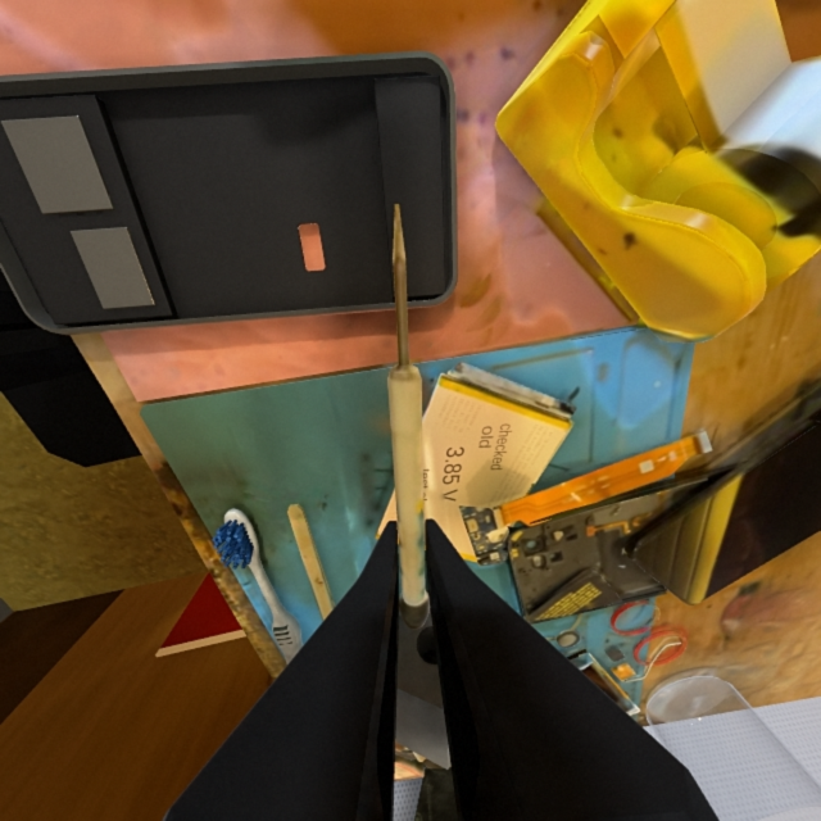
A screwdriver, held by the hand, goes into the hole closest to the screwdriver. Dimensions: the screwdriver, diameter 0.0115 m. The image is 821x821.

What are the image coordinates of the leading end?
(414, 616)
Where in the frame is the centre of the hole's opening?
(433, 644)
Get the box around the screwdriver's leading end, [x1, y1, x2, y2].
[402, 603, 427, 630]
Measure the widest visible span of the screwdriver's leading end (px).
27 px
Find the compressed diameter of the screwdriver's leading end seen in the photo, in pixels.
25 px
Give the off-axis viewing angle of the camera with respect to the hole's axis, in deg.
30°
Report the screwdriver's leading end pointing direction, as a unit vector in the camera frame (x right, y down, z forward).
[0.03, 0.90, 0.43]
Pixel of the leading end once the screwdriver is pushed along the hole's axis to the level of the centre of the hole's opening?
(417, 661)
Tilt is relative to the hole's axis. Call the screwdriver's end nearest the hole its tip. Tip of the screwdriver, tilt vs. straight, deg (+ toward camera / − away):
-4°
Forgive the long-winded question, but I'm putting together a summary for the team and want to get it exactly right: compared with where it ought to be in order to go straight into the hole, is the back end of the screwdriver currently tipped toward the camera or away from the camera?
Toward
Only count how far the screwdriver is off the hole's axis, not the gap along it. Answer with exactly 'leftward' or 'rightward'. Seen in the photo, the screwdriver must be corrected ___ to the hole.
rightward
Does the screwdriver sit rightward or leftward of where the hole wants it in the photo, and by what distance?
Leftward, 7.3 mm
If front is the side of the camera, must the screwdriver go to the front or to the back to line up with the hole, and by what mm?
To the back, 6.5 mm.
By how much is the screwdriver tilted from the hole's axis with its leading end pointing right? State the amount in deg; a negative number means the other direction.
0
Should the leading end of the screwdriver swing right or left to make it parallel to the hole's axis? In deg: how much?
0°
